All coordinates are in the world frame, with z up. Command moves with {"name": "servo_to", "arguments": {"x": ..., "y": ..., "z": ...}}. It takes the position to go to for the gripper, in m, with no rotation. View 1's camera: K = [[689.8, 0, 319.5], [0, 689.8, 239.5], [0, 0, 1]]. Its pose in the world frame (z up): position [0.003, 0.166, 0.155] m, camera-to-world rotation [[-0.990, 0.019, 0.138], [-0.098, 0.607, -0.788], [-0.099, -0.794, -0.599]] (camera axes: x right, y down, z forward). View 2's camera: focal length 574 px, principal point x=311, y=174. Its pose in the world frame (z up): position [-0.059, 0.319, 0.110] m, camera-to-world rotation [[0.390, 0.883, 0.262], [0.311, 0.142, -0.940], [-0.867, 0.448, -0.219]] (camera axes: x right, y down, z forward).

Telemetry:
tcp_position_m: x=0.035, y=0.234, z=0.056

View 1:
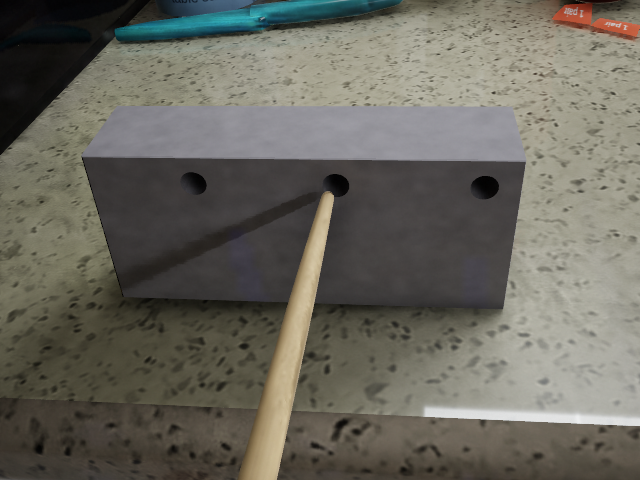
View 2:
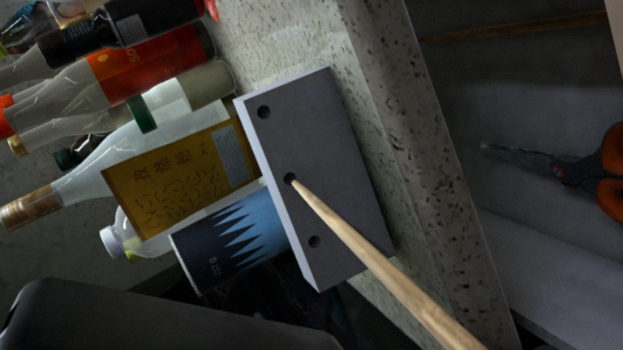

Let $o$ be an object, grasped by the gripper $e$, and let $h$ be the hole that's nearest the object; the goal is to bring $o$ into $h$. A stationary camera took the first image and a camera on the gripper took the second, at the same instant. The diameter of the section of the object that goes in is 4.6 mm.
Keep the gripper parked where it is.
{"name": "servo_to", "arguments": {"x": 0.035, "y": 0.234, "z": 0.056}}

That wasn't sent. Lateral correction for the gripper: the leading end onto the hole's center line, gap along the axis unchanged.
{"name": "servo_to", "arguments": {"x": 0.033, "y": 0.234, "z": 0.057}}
